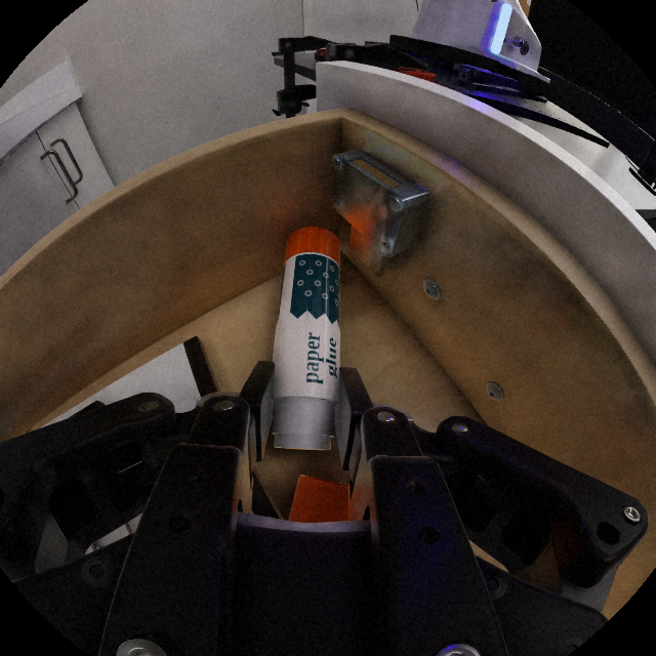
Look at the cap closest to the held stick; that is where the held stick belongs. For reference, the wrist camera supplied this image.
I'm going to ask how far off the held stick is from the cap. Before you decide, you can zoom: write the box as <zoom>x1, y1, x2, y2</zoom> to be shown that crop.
<zoom>100, 290, 390, 580</zoom>
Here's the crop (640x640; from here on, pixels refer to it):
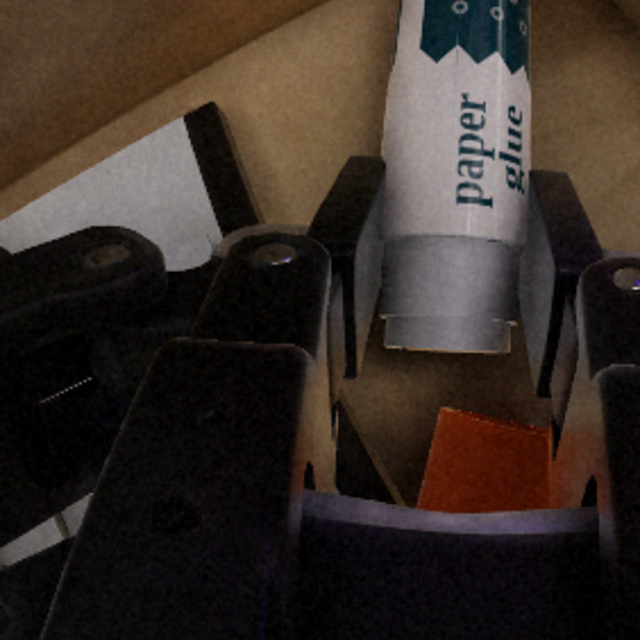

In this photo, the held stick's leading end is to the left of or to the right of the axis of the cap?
left

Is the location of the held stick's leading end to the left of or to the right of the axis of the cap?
left

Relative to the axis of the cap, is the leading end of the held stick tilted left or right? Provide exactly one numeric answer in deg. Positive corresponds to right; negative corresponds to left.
13

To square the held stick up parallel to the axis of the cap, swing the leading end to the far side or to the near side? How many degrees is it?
3 deg to the near side

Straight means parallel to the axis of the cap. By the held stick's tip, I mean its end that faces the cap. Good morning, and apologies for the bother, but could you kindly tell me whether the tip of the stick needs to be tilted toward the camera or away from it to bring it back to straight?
Toward

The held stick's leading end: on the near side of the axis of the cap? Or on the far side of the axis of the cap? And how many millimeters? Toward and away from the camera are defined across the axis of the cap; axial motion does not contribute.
Unclear from this view: somewhere between 7 mm to the near side and 13 mm to the far side. A closer look or another angle would help.
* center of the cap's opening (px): [521, 426]
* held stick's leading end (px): [447, 350]
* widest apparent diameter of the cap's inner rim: 145 px
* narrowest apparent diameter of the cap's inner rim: 6 px
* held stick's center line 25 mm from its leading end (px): [453, 207]
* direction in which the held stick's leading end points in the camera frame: [-0.02, 0.90, -0.44]
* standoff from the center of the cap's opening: 10 mm
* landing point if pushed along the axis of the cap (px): [432, 405]
